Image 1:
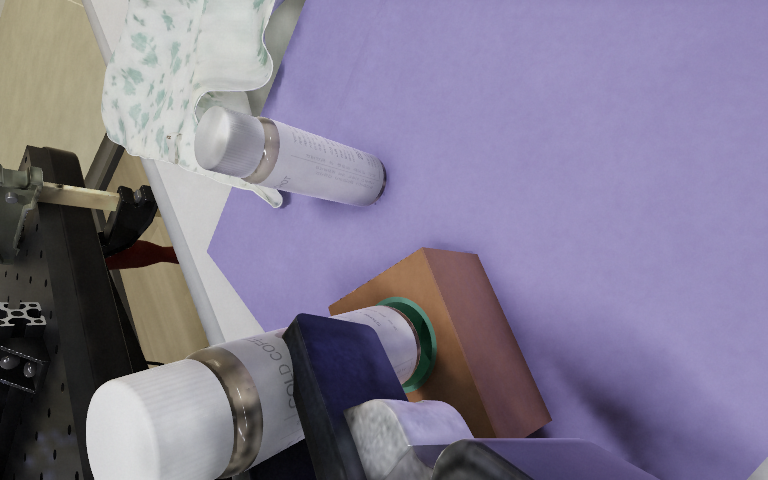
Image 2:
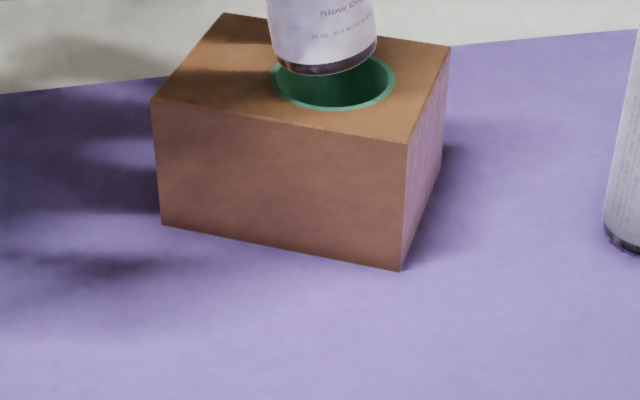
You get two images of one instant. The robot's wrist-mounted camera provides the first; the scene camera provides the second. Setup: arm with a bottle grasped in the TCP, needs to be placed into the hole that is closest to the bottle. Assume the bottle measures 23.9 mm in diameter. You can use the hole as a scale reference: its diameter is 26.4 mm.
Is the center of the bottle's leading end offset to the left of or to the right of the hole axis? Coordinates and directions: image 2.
left
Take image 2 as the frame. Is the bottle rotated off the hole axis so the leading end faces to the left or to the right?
right
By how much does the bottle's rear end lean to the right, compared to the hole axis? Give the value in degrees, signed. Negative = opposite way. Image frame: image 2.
-8.7
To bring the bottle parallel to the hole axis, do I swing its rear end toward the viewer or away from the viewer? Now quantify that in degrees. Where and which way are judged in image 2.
away, 0.4 degrees
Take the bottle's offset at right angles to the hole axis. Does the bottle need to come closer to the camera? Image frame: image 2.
No.
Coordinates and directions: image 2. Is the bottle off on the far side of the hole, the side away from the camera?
No
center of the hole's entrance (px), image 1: (396, 344)
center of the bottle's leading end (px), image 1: (387, 344)
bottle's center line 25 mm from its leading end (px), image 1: (334, 365)
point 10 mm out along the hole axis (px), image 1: (376, 347)
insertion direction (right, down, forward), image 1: [0.63, 0.09, 0.77]
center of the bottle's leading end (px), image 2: (326, 52)
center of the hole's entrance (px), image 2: (332, 77)
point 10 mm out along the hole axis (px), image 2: (333, 40)
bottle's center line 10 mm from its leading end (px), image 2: (320, 13)
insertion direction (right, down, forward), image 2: [-0.01, 0.81, 0.59]
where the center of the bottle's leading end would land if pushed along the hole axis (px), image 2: (326, 84)
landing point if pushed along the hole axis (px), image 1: (404, 341)
